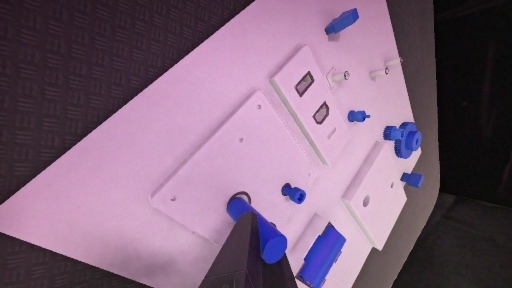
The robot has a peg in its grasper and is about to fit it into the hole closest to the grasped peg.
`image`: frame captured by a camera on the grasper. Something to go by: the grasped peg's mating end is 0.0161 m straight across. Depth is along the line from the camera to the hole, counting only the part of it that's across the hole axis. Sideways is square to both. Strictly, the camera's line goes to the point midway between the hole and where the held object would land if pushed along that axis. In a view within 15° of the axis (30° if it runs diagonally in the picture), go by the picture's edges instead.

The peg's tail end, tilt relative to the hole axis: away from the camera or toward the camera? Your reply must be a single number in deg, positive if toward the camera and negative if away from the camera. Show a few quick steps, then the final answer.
Leading end at (236, 206)
30 mm back along its center line: (256, 228)
If it were straight, that would be at (256, 227)
The difference has a component of 0.9 px away from the camera
At about 1.2 px/mm, that's 0.9 / 1.2 = 0.8 mm
Its tail end leans asin(0.8 / 30) = 2° that way, so its leading end points toward the camera
Answer: -2
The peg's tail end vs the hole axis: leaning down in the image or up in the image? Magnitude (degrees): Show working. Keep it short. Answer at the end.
Leading end at (236, 206)
30 mm back along its center line: (256, 228)
If it were straight, that would be at (256, 227)
The difference has a component of 0.6 px down in the image
At about 1.71 px/mm, that's 0.6 / 1.71 = 0.4 mm
Its tail end leans asin(0.4 / 30) = 1° that way, so its leading end points up in the image
Answer: Down, 1°
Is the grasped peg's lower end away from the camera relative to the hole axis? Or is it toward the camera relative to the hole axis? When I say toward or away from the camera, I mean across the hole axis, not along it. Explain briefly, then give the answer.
Leading end at (236, 206), hole at (239, 204)
Gap along the axis ≈ 6.2 mm
Pushed straight in, it lands at (232, 203)
Its miss has a component of 6.0 px toward the camera
Scale that way ≈ 1.02 px/mm
Offset = 6.0 / 1.02 = 5.9 mm
Answer: Toward
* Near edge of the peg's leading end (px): (229, 200)
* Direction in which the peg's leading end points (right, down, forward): [-0.52, -0.16, 0.84]
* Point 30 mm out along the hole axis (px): (259, 223)
